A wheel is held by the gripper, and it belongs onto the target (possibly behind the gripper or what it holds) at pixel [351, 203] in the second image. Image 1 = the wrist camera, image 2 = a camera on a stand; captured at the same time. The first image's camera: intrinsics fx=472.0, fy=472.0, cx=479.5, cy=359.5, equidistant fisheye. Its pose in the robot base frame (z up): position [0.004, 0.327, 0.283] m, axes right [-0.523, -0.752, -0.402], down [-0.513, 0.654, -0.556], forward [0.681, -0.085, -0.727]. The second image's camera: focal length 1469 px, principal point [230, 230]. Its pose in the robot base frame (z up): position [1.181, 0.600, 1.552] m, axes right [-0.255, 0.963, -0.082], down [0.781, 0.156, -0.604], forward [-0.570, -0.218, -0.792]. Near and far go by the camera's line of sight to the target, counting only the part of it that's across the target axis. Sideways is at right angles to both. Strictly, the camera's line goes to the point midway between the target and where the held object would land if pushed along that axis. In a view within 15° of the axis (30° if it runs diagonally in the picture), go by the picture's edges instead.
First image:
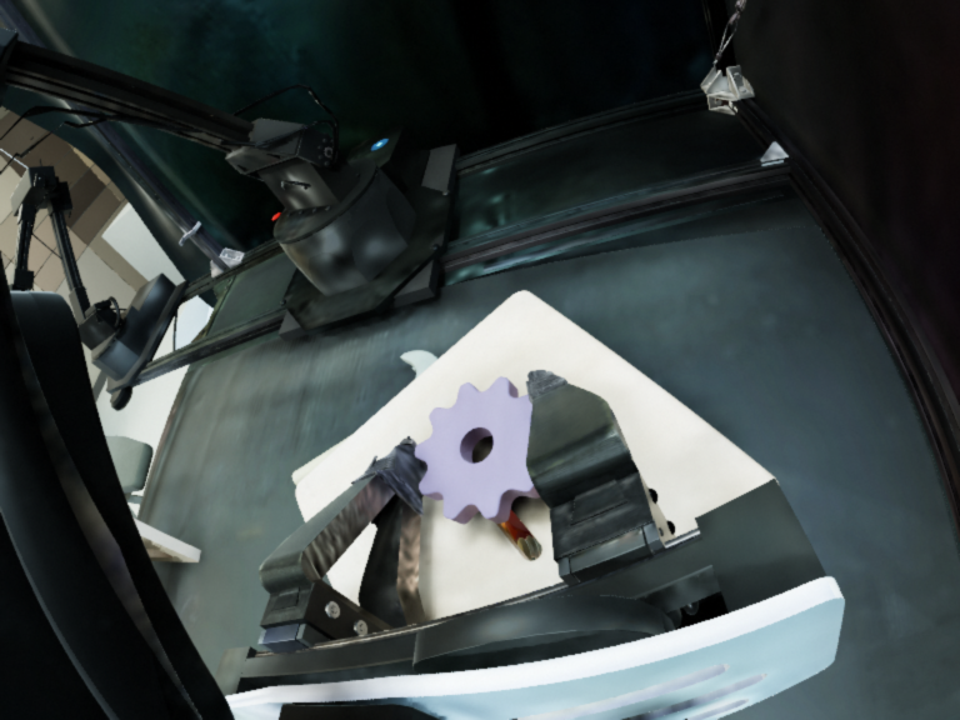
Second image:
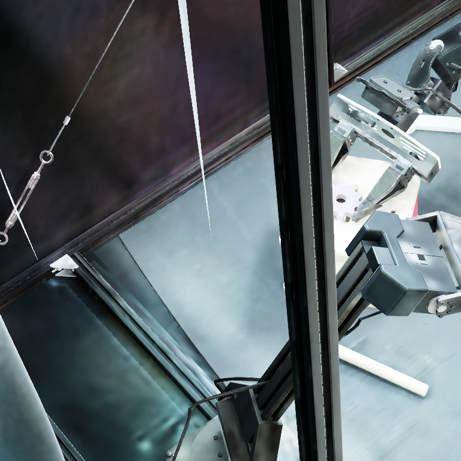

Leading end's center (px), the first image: [488, 453]
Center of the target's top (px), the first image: [488, 500]
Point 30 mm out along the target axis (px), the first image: [451, 470]
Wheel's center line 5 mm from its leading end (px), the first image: [481, 449]
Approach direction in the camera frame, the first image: [0.40, 0.56, 0.73]
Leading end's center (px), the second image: [340, 202]
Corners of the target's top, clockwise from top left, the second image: [305, 148], [423, 166], [400, 261], [277, 241]
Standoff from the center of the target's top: 9.9 mm
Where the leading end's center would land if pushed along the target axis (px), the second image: [340, 207]
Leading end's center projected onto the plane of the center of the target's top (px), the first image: [498, 464]

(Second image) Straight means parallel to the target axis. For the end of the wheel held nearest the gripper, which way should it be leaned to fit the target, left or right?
left

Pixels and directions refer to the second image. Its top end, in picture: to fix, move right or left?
left

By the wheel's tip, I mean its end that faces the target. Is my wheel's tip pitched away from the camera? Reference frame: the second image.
Yes.

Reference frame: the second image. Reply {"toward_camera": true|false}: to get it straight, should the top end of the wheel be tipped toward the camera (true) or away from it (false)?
{"toward_camera": false}

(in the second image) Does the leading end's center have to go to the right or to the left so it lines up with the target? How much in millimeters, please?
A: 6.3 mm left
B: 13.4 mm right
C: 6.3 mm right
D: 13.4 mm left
B

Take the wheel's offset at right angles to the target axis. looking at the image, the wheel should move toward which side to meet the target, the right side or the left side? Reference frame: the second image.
the right side

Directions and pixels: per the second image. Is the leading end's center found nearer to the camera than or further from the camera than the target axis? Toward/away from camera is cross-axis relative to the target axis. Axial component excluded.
Nearer

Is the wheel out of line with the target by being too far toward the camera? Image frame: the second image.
Yes
